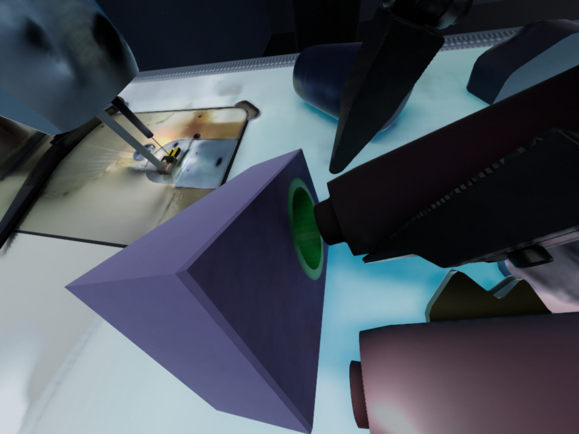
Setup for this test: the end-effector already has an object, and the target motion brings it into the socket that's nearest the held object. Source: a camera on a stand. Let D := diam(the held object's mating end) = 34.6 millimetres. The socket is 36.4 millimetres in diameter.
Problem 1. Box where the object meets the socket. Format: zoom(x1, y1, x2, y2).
zoom(210, 50, 540, 380)
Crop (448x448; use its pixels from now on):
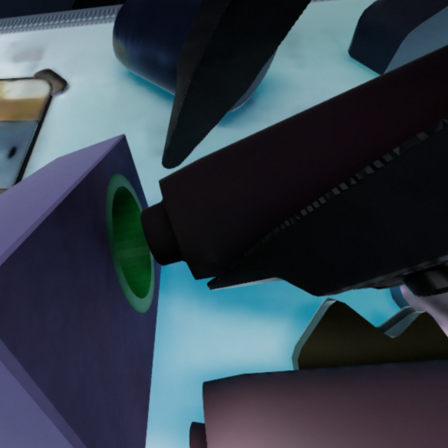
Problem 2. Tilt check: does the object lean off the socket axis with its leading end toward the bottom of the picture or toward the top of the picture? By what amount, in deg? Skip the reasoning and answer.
Down, 9°
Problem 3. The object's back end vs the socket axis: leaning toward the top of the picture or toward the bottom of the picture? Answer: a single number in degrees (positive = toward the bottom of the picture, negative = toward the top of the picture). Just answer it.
-9
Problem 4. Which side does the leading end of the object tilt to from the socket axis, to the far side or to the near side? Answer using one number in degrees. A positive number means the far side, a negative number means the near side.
-3
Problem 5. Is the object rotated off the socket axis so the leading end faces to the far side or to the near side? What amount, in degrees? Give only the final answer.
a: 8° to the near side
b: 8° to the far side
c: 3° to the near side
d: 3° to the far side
c
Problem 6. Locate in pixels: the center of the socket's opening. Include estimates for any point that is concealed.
(134, 240)
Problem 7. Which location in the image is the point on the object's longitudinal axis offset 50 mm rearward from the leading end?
(332, 175)
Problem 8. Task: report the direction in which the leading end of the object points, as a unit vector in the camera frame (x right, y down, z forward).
[-0.89, 0.34, 0.30]
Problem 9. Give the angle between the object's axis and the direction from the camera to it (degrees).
81°
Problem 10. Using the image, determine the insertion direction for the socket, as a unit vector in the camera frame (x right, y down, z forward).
[-0.91, 0.20, 0.37]
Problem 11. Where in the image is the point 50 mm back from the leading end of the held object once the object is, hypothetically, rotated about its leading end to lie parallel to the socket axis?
(349, 201)
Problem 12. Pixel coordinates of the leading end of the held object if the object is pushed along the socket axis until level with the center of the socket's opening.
(135, 241)
